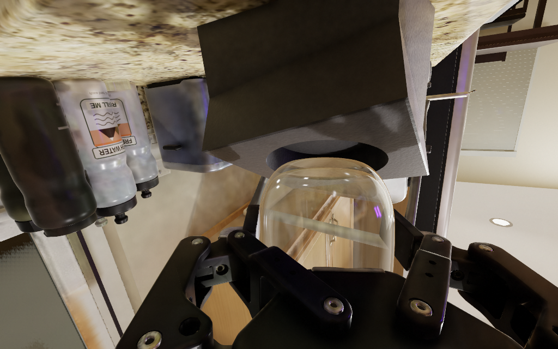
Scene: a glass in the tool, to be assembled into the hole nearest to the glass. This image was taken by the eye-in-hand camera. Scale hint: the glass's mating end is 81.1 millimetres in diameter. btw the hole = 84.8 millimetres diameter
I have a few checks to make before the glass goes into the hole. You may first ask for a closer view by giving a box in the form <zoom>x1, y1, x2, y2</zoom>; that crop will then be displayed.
<zoom>180, 70, 430, 320</zoom>
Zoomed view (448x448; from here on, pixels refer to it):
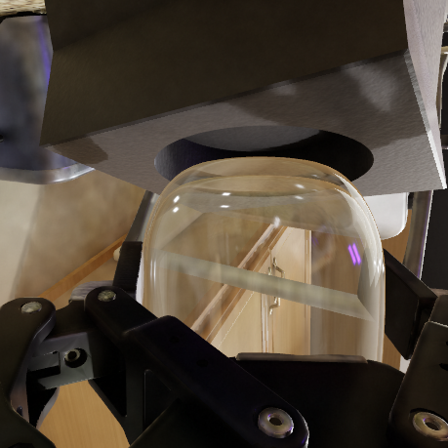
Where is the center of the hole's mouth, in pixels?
(258, 169)
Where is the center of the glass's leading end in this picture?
(257, 168)
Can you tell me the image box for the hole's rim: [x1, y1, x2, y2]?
[154, 125, 373, 196]
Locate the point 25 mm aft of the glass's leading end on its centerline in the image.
(256, 236)
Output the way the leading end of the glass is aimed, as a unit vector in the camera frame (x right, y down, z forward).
[0.03, -0.99, 0.14]
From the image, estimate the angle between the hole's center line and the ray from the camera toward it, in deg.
71°
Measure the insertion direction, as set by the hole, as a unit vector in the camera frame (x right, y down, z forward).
[0.05, -0.96, 0.28]
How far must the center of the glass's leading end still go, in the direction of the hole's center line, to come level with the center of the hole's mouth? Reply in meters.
0.004 m
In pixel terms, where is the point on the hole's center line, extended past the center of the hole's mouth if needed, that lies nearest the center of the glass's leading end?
(258, 179)
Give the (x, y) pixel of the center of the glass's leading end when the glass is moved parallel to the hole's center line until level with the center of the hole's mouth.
(257, 158)
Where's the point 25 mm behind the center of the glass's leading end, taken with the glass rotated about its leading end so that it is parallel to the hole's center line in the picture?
(257, 235)
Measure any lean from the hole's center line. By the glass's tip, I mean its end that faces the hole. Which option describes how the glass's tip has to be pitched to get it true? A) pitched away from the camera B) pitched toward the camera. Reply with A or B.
A
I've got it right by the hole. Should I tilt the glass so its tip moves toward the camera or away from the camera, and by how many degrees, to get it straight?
Tip away from the camera, 8°
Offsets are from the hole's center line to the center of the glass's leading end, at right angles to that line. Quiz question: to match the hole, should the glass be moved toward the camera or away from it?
Away from it
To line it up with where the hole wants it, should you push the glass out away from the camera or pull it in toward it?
Push out
